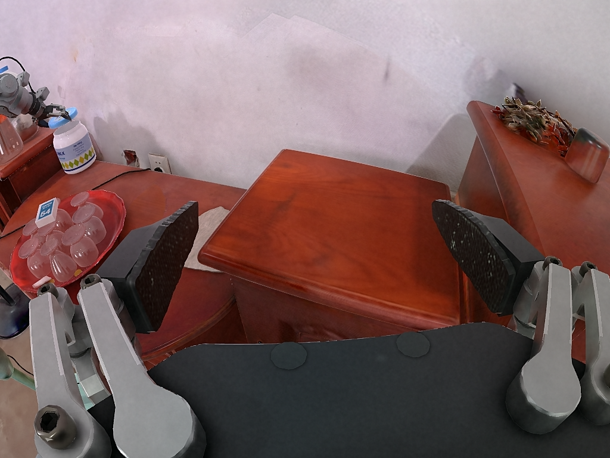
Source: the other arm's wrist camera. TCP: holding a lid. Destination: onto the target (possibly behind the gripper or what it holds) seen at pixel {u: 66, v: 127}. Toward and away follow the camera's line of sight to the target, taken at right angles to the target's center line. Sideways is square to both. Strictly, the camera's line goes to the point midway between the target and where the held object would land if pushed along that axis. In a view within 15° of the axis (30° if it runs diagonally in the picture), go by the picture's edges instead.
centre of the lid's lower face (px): (63, 119)
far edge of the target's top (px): (65, 124)
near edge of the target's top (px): (67, 131)
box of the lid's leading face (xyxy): [49, 110, 78, 129]
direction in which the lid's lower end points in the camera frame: [-0.01, 0.66, 0.75]
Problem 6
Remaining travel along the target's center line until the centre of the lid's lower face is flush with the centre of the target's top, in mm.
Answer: Hard to tell at this size: about 0 to 46 mm. A closer look would settle it.
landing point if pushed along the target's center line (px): (66, 127)
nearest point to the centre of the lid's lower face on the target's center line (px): (63, 119)
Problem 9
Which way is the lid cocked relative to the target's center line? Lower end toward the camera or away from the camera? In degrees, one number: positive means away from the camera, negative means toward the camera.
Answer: 3
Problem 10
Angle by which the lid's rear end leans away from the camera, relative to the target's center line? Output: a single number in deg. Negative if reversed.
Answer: -3
